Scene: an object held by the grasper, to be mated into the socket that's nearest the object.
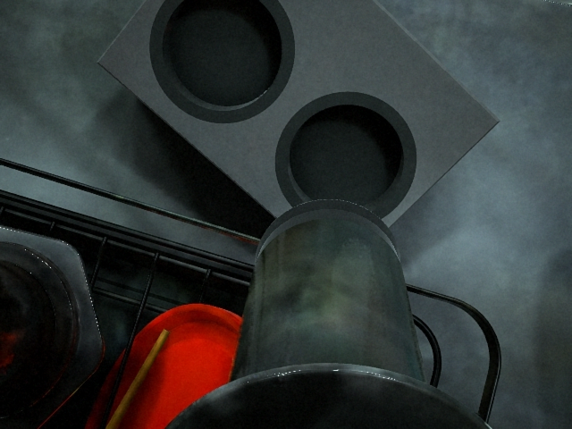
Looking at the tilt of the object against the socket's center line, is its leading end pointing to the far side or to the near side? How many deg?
4° to the near side

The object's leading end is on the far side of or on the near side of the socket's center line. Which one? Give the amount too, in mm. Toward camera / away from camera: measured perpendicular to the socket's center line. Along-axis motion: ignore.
21.1 mm to the far side

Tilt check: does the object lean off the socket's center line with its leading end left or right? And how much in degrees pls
1° left
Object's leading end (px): (327, 265)
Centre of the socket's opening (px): (345, 162)
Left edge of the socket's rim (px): (286, 163)
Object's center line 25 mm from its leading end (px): (327, 299)
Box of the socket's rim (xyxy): [287, 104, 403, 217]
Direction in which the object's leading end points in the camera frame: [0.06, -0.38, 0.92]

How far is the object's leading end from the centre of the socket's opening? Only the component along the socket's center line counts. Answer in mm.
Unclear when looking along the axis: probably 59 to 92 mm. A side view would settle it.
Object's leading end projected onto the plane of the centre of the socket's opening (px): (329, 205)
